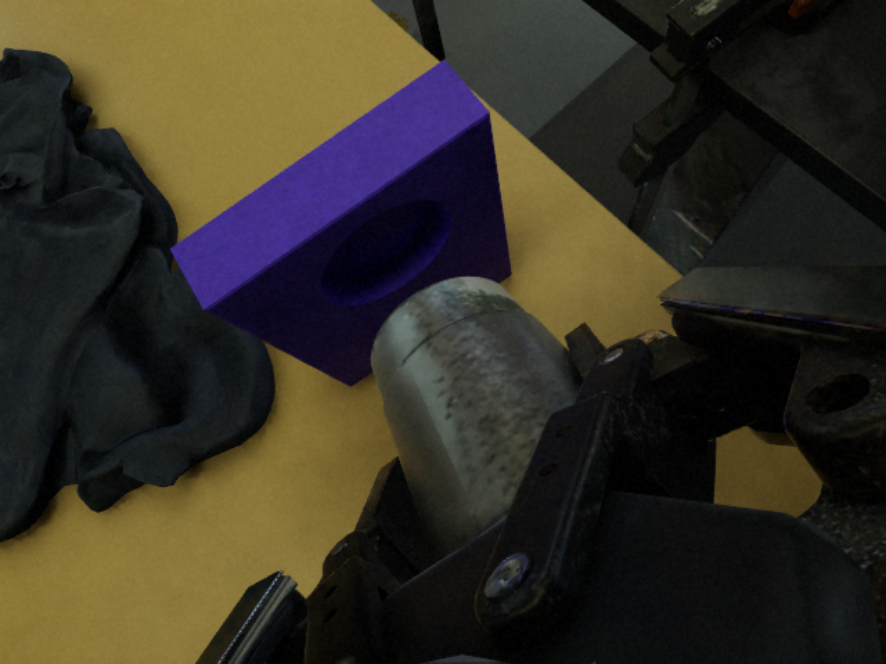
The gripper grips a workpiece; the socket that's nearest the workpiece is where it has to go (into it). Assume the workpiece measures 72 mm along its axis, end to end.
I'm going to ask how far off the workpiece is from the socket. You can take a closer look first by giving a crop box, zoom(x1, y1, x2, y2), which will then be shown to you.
zoom(220, 170, 630, 580)
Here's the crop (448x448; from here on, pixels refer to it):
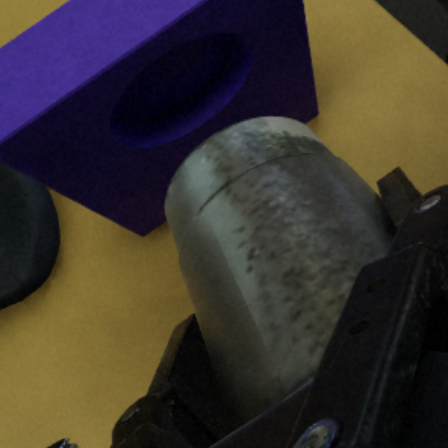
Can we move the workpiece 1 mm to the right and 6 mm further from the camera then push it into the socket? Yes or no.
No. Tilt the workpiece's rear end 2 degrees to the right and 18 degrees further from the camera, pivoting on its leading end. Then make that move, and slide it straight in.
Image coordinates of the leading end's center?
x=242, y=179
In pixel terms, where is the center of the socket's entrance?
x=184, y=94
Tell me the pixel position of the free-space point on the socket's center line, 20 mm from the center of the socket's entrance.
x=219, y=143
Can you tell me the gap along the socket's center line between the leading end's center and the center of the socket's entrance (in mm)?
35
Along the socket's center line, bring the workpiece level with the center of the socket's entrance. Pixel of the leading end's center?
x=178, y=88
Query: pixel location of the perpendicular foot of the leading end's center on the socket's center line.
x=247, y=183
